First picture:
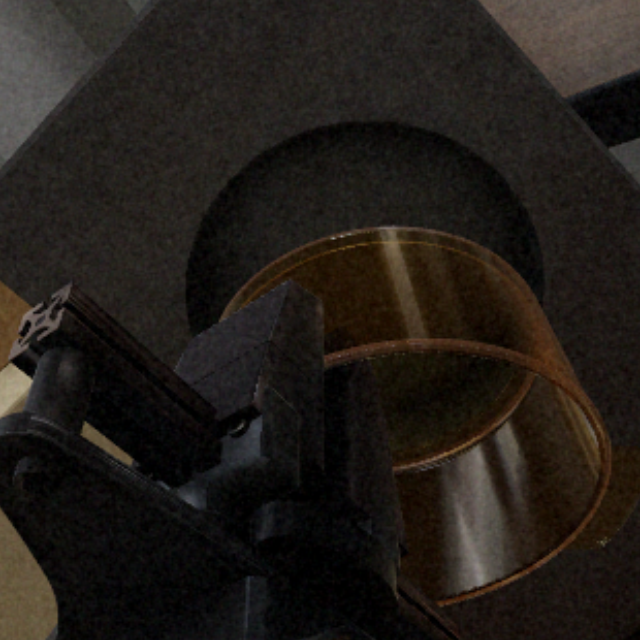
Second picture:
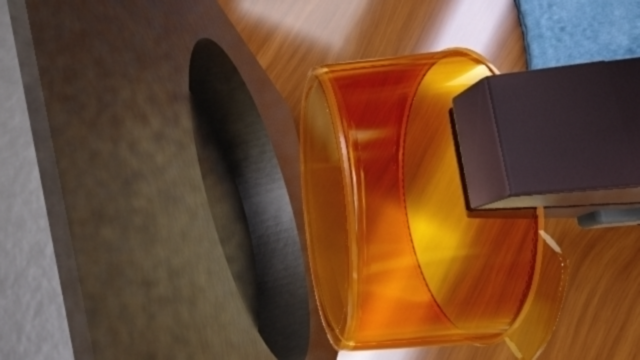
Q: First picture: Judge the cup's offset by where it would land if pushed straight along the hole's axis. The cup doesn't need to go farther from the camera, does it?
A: No, it doesn't.
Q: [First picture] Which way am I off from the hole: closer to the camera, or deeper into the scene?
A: Deeper into the scene.
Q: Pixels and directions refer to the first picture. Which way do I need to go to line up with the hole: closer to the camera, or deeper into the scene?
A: Closer to the camera.
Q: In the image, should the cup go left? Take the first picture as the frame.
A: Yes
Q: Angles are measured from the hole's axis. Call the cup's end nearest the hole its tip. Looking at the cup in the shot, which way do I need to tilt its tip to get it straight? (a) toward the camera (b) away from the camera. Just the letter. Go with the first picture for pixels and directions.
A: b
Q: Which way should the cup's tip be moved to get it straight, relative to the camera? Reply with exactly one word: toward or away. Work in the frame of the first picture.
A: away
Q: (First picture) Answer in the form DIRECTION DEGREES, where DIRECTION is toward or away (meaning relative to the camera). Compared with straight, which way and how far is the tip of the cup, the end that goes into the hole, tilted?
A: toward 17.7
